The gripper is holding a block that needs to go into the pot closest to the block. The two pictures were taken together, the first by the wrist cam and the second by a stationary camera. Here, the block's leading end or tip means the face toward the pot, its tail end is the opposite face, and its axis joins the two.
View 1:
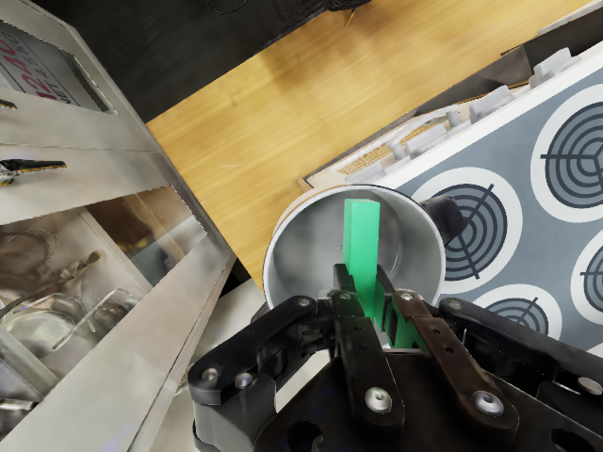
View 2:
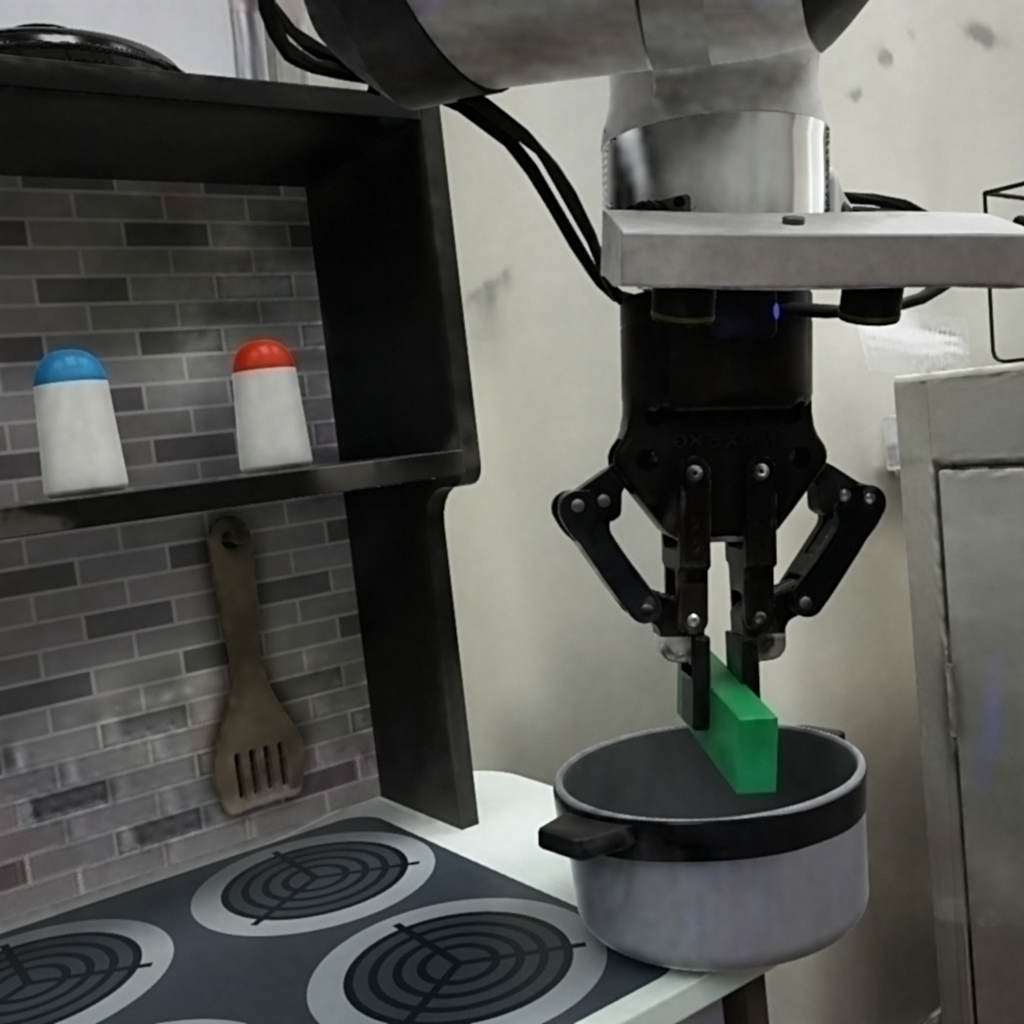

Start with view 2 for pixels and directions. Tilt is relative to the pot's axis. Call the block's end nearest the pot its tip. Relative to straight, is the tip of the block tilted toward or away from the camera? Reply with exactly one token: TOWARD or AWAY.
AWAY
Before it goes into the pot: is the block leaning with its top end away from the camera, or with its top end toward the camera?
toward
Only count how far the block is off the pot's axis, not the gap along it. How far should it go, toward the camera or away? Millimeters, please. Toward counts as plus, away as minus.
-8 mm
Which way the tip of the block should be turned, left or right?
It should be turned to the right.
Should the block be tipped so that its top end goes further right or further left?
left
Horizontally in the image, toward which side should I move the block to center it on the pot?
The left.
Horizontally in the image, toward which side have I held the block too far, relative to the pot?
The right.
